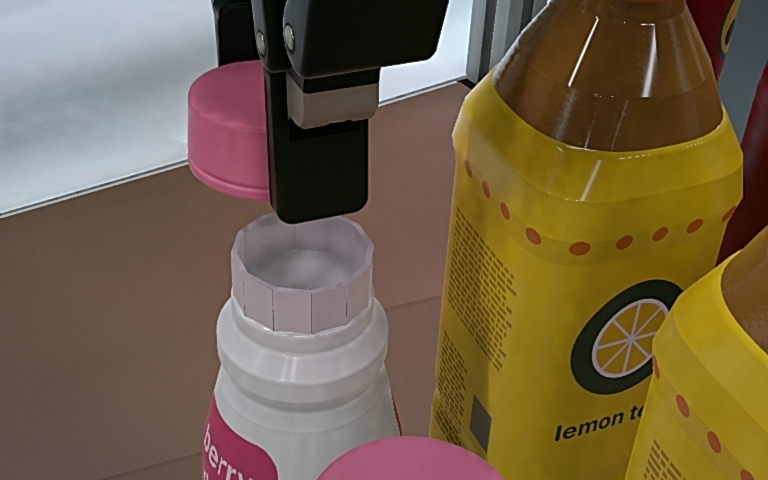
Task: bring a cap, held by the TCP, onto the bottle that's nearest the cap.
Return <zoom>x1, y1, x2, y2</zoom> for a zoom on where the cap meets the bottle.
<zoom>130, 60, 480, 410</zoom>
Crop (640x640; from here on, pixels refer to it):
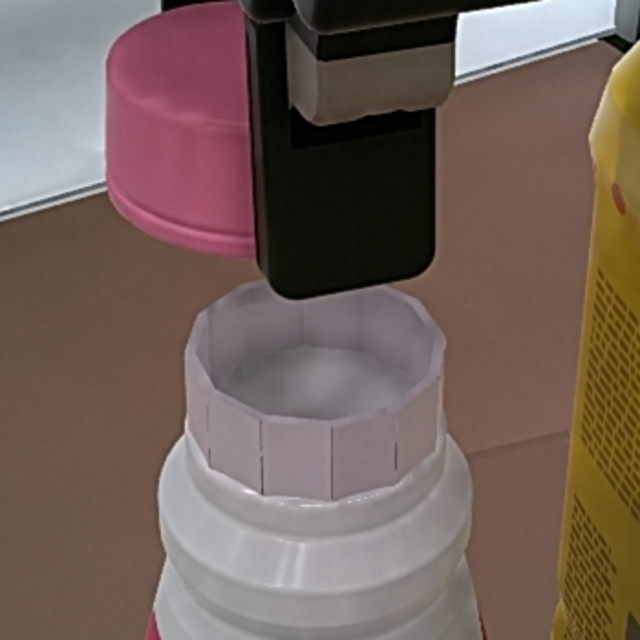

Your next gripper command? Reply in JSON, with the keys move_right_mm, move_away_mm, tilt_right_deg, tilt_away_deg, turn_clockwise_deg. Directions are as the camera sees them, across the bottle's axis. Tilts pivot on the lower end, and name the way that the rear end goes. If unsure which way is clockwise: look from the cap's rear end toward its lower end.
{"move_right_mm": 7.6, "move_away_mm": -18.2, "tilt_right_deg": -2, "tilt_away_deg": -4, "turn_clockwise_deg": 0}
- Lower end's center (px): (256, 187)
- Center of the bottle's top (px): (316, 345)
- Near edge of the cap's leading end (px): (256, 264)
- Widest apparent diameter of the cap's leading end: 299 px
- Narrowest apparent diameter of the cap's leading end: 143 px
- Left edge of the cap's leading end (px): (105, 183)
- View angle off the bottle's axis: 53°
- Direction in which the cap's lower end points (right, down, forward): [-0.08, 0.84, 0.53]
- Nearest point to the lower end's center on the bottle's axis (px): (316, 265)
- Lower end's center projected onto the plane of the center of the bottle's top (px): (258, 266)
